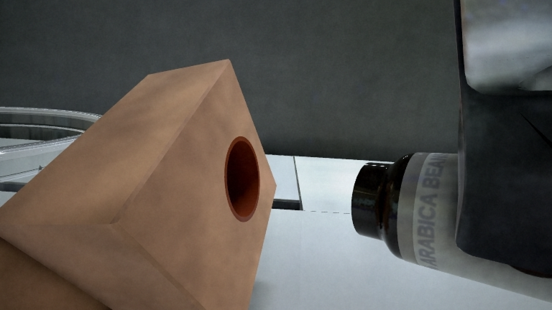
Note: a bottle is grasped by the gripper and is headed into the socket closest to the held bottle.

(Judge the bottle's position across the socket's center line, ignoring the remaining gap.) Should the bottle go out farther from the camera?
Yes
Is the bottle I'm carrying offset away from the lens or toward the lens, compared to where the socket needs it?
It's offset toward the lens.
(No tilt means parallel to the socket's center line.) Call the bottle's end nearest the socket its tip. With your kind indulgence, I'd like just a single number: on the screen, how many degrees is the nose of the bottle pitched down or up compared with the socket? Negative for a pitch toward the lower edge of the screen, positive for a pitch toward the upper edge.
+9.2°
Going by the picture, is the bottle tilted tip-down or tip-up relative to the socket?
tip-up
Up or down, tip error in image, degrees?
Up 9.2°
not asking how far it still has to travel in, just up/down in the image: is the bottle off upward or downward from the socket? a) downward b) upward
a
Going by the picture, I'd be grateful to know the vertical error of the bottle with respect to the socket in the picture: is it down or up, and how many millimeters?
Down, 7 mm
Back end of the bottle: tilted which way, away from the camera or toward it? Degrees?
Toward the camera, 23.2°
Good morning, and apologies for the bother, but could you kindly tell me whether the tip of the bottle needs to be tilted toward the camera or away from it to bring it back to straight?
Toward
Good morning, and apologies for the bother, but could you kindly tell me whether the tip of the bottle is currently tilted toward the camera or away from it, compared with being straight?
Away
